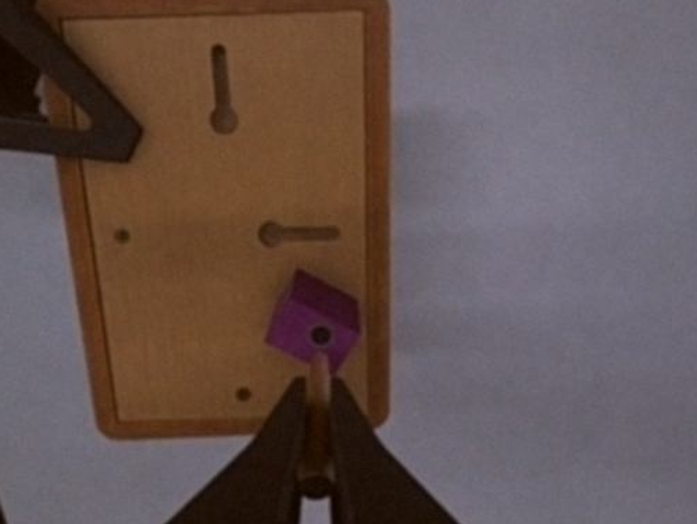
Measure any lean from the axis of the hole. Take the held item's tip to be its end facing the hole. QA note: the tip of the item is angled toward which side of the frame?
Left
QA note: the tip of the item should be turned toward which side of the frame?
Right
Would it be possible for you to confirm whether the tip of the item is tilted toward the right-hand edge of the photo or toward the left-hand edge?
It is tilted toward the left-hand edge.
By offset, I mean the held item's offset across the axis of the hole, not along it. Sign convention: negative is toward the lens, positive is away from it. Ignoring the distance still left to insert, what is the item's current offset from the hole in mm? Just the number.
2.0
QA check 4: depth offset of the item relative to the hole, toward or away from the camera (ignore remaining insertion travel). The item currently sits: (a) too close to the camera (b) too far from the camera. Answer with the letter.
b
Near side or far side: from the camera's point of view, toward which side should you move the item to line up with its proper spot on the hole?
Near side
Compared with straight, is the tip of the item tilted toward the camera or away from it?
The tip is tilted 4.7° toward the camera.
